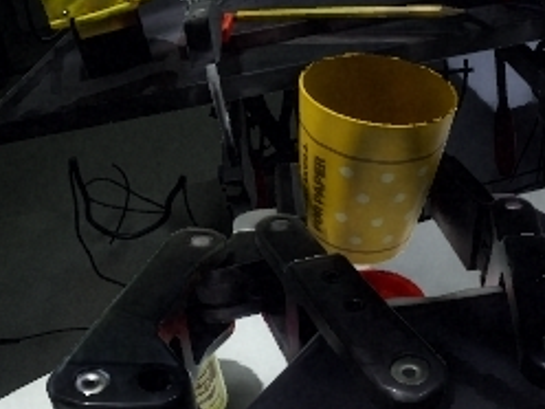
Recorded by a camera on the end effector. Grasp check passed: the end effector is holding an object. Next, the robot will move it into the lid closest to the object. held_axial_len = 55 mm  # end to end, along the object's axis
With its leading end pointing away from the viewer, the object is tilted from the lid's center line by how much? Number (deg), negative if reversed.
3
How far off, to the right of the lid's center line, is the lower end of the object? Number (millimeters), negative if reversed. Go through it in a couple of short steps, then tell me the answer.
Leading end at [356, 229], lid at [362, 314]
Gap along the axis ≈ 37.8 mm
Pushed straight in, it lands at [365, 302]
Its miss has a component of 3.7 px to the right
Scale that way ≈ 2.62 px/mm
Offset = 3.7 / 2.62 = 1.4 mm
Answer: 1.4
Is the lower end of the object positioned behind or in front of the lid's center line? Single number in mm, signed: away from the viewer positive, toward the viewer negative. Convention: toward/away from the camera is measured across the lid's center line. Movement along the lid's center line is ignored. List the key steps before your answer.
Leading end at [356, 229], lid at [362, 314]
Gap along the axis ≈ 37.8 mm
Pushed straight in, it lands at [365, 302]
Its miss has a component of 11.3 px away from the viewer
Scale that way ≈ 1.9 px/mm
Offset = 11.3 / 1.9 = 5.9 mm
Answer: 5.9
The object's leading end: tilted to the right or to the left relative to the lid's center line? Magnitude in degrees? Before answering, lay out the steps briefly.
Leading end at [356, 229]
50 mm back along its center line: [377, 101]
If it were straight, that would be at [338, 99]
The difference has a component of 38.2 px to the right
At about 3.39 px/mm, that's 38.2 / 3.39 = 11.3 mm
Its top leans asin(11.3 / 50) = 13° that way, so its leading end points to the left
Answer: 13° left
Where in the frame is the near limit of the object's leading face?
[360, 268]
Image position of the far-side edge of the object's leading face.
[352, 196]
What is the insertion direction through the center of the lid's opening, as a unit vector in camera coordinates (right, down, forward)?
[0.17, 0.90, 0.39]
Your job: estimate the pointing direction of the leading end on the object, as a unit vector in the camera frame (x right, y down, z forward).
[-0.05, 0.89, 0.45]
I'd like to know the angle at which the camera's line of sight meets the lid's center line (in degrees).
41
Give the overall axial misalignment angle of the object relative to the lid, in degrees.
13
